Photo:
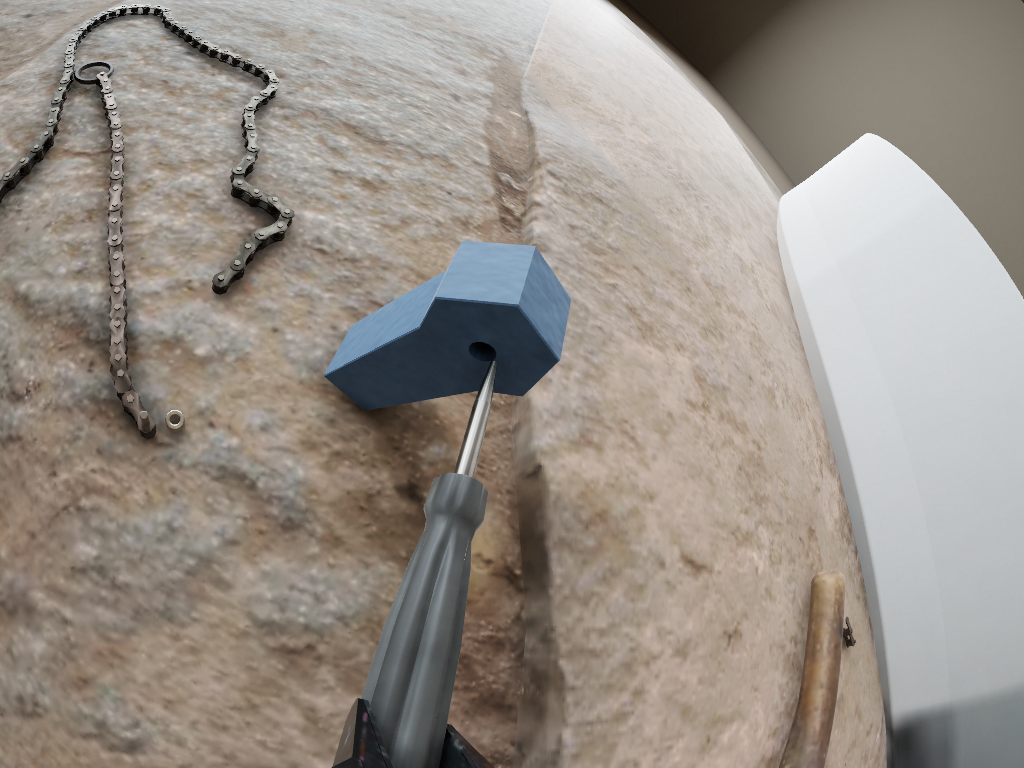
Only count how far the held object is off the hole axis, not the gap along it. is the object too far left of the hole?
no

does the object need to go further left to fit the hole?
yes

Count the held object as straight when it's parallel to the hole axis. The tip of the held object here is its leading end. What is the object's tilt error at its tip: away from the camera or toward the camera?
The tip is off by 6.4° away from the camera.

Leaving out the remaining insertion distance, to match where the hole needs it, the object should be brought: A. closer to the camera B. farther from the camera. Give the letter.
A

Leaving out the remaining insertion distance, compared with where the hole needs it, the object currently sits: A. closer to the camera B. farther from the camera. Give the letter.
B

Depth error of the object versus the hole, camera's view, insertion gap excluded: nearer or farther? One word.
farther
